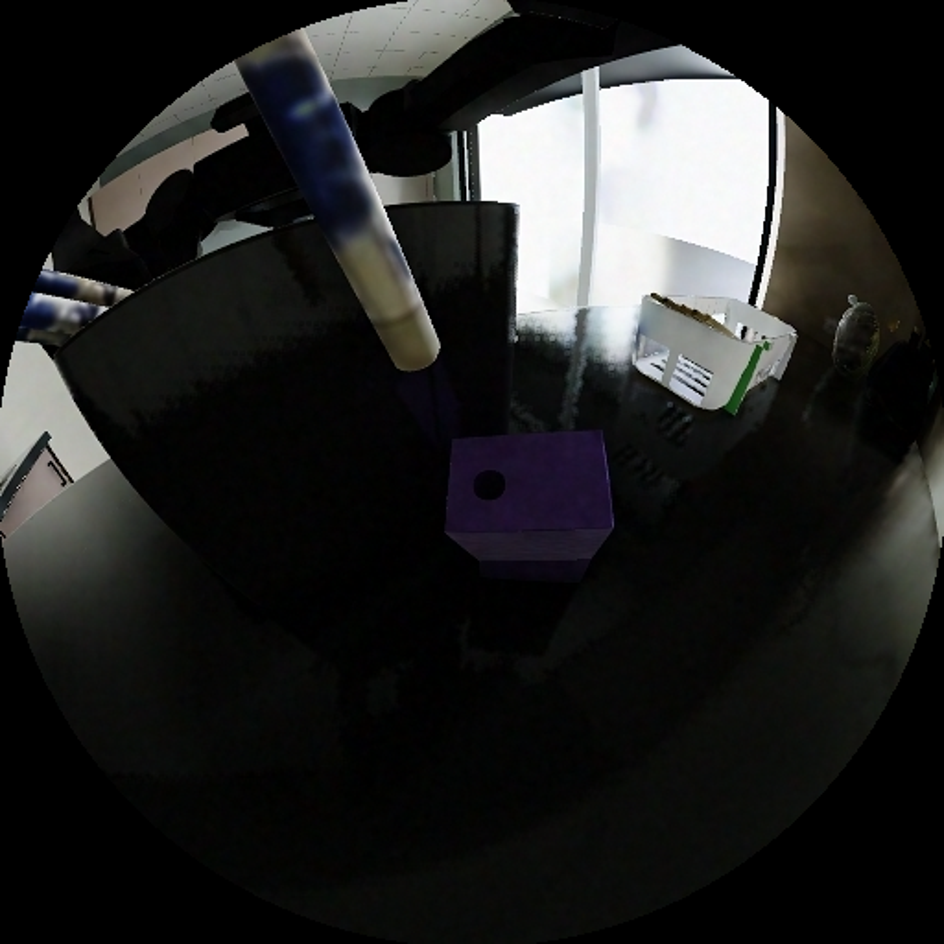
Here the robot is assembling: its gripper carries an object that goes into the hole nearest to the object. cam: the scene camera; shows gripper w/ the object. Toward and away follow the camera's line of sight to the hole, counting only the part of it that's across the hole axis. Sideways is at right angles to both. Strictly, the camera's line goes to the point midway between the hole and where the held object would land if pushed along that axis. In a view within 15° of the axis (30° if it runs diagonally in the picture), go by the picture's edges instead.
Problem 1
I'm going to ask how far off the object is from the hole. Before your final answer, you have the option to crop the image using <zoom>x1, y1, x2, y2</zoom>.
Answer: <zoom>220, 120, 670, 570</zoom>
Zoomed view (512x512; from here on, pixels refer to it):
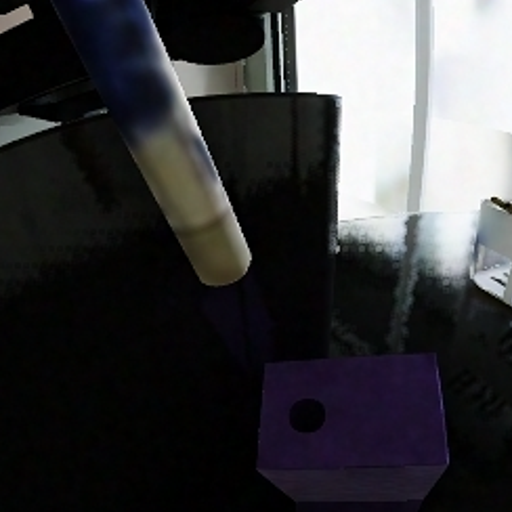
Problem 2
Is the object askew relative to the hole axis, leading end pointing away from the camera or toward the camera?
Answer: toward
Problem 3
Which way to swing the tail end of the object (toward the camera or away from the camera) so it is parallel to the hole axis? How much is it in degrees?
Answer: toward, 5°
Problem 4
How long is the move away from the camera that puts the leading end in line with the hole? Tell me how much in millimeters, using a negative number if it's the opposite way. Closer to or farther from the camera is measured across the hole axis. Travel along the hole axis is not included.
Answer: -5.5
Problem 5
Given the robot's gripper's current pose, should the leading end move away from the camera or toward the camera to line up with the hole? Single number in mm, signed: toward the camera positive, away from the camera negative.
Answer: 5.5
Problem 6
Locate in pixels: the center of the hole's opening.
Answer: (307, 415)
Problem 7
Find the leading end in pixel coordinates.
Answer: (227, 271)
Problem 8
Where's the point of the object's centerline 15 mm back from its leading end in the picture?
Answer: (181, 175)
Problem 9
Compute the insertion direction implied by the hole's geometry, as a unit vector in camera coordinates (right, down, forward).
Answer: [0.22, 0.42, 0.88]
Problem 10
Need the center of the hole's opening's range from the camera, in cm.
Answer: 8.0 cm
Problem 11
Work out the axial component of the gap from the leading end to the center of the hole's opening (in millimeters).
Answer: 39.9 mm
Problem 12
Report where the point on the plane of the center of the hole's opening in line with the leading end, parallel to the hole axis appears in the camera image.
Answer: (290, 398)
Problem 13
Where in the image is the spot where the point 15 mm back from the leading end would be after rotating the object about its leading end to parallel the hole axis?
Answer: (181, 180)
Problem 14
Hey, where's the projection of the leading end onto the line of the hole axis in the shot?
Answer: (250, 291)
